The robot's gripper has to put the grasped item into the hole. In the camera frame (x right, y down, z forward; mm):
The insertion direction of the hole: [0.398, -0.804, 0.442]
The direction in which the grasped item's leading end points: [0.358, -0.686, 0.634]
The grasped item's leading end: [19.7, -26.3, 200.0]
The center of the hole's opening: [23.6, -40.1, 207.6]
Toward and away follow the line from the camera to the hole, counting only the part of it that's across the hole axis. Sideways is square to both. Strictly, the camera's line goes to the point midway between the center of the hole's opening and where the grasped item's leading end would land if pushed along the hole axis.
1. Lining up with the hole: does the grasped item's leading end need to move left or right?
Left
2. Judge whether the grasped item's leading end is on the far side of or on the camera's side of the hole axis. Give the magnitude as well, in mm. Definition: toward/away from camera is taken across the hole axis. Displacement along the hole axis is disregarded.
Camera's side, 0.5 mm
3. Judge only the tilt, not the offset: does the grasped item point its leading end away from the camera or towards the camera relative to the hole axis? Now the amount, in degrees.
Away, 13°
